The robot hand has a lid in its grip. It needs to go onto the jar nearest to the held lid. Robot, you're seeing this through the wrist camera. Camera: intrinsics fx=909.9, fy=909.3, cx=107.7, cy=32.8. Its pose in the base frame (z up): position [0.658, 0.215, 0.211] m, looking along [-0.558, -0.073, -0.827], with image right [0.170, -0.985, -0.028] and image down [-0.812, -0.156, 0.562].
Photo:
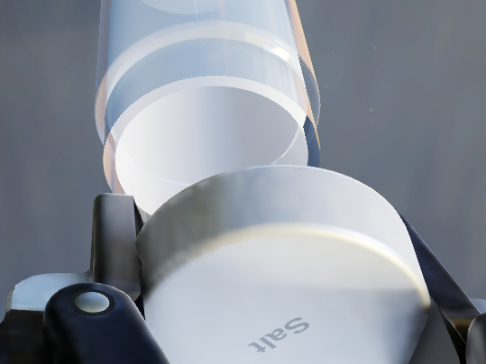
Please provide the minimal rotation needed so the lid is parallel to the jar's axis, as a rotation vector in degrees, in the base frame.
[-1, 0, 0]

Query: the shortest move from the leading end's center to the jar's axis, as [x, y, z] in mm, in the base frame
[-0.7, 7.6, 0.0]

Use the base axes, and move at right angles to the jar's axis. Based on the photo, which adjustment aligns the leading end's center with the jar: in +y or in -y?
+y

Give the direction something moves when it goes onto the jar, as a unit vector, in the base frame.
[0.00, 0.00, -1.00]

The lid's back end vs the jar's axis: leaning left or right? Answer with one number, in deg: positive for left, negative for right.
0

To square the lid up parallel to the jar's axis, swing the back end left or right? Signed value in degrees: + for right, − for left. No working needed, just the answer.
0

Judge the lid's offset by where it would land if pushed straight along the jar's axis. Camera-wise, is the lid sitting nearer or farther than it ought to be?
farther

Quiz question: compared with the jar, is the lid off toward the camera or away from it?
Away from it

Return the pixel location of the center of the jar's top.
(207, 121)

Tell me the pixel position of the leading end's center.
(268, 265)

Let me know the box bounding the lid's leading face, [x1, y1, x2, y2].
[130, 162, 410, 352]

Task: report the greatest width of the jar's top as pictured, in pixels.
220 px

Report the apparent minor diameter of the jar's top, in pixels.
169 px

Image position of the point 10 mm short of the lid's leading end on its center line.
(276, 317)

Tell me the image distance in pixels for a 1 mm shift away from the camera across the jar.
4.0

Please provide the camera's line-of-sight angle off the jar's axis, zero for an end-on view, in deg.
40°

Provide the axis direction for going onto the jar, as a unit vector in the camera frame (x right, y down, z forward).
[0.03, -0.56, 0.83]

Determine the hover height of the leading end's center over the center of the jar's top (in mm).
34.8 mm

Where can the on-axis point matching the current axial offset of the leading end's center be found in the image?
(220, 261)

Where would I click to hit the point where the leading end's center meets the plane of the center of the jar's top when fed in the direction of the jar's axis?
(247, 124)

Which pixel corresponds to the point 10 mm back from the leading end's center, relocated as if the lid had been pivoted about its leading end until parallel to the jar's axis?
(276, 316)
